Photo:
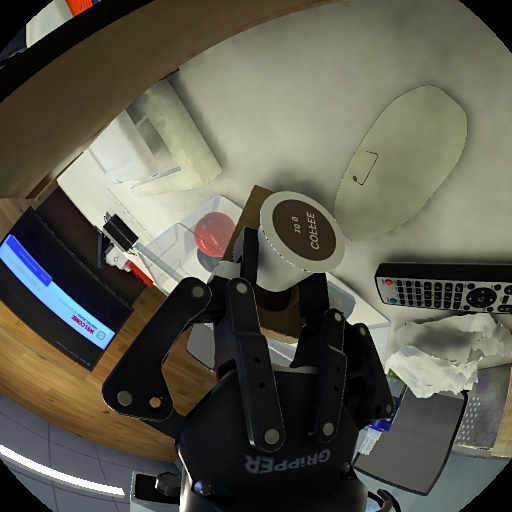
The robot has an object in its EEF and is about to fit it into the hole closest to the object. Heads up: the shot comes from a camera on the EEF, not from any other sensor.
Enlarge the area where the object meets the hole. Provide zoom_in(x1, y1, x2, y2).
zoom_in(210, 200, 350, 340)
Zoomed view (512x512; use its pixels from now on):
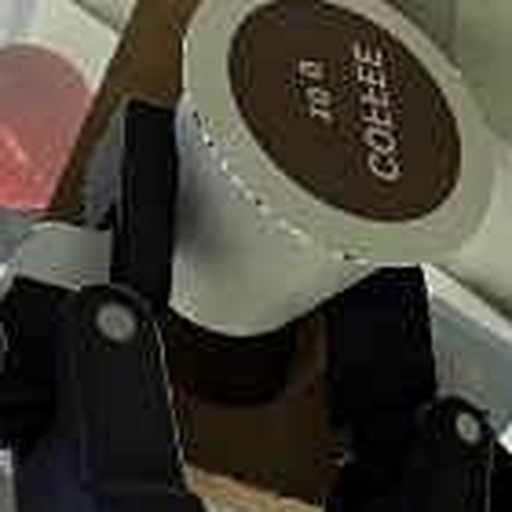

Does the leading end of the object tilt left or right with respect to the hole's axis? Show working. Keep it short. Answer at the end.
Leading end at (225, 242)
30 mm back along its center line: (303, 155)
If it were straight, that would be at (274, 169)
The difference has a component of 31.6 px right
At about 6.25 px/mm, that's 31.6 / 6.25 = 5.1 mm
Its back end leans asin(5.1 / 30) = 10° that way, so its leading end points left
So: left

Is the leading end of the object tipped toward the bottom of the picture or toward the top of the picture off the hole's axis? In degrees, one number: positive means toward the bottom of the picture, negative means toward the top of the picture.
6

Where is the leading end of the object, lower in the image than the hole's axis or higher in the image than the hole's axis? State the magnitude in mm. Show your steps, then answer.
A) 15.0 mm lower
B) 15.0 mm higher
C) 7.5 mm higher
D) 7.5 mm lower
Leading end at (225, 242), hole at (235, 295)
Gap along the axis ≈ 7.9 mm
Pushed straight in, it lands at (215, 257)
Its miss has a component of 37.4 px toward the top of the picture
Scale that way ≈ 4.98 px/mm
Offset = 37.4 / 4.98 = 7.5 mm
So: C
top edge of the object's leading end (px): (218, 157)
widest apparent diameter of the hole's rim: 224 px
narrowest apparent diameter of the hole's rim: 206 px
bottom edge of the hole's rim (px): (238, 407)
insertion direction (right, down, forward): [-0.19, 0.40, 0.90]
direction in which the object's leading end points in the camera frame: [-0.35, 0.48, 0.81]
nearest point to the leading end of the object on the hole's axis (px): (247, 282)
